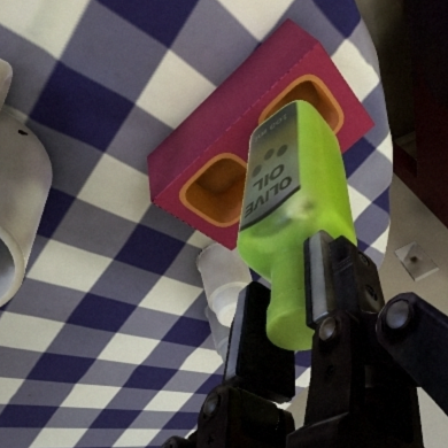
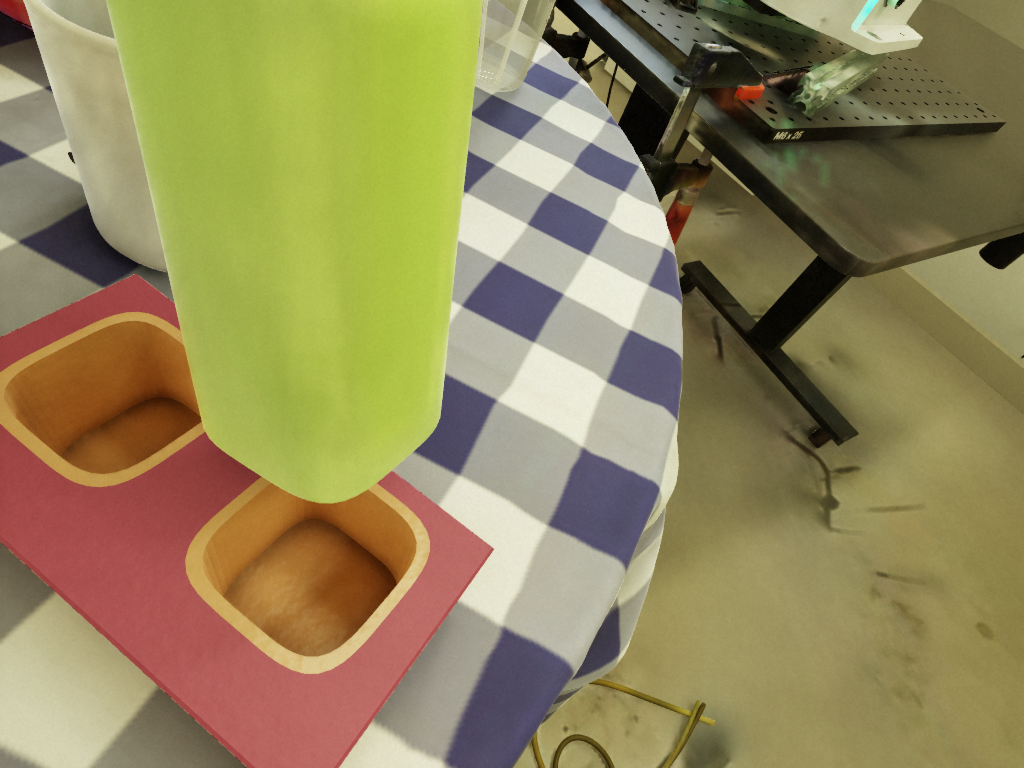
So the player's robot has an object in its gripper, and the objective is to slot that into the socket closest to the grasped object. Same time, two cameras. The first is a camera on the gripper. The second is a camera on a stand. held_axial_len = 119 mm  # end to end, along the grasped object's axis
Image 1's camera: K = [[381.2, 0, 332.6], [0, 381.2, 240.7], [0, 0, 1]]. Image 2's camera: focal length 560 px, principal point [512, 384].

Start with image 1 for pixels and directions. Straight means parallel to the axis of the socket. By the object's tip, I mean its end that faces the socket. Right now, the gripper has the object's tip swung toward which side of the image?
Right

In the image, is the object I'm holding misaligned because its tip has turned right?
Yes

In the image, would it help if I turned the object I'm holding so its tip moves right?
No

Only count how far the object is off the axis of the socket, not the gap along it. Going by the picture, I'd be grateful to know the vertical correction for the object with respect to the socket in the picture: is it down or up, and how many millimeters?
Down, 5 mm

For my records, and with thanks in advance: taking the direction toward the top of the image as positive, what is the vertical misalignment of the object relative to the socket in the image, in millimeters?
+5 mm

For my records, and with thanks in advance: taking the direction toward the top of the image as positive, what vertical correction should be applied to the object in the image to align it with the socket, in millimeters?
-5 mm

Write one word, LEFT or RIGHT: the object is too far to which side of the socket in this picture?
LEFT

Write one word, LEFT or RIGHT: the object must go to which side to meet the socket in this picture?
RIGHT

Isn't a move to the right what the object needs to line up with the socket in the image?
Yes
